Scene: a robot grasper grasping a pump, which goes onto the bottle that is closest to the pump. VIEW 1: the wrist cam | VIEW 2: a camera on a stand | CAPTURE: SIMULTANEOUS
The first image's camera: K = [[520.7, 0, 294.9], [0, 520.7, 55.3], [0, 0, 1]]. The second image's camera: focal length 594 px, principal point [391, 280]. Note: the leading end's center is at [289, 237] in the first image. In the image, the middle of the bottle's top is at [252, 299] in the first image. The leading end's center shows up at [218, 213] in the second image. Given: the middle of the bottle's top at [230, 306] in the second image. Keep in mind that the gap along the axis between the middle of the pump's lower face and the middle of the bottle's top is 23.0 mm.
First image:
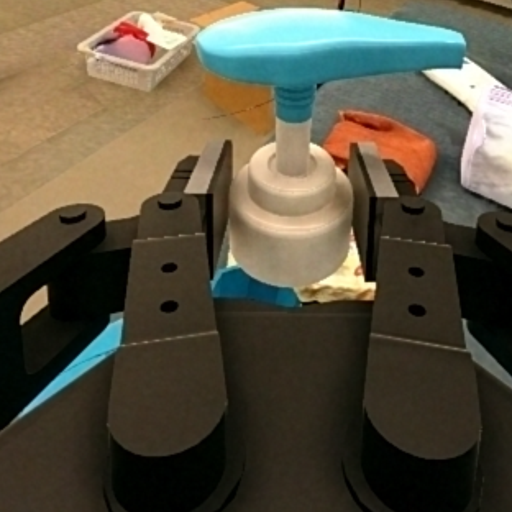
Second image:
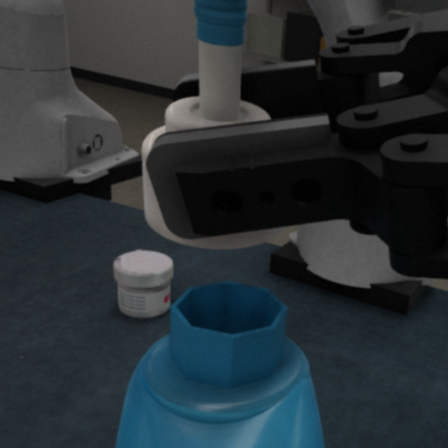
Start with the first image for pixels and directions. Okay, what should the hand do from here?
Swing the pump's top 7° right, pivoting on its leading end. Shift the pump 0.76 cm left and 0.51 cm to the near side. Then push it straight on.
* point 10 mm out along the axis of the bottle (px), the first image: [256, 277]
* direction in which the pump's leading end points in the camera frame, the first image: [-0.03, 0.90, 0.43]
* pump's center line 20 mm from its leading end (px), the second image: [219, 139]
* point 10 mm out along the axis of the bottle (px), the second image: [232, 273]
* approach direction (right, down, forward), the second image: [-0.16, 0.89, 0.43]
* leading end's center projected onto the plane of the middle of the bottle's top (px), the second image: [216, 291]
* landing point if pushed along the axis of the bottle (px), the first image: [278, 290]
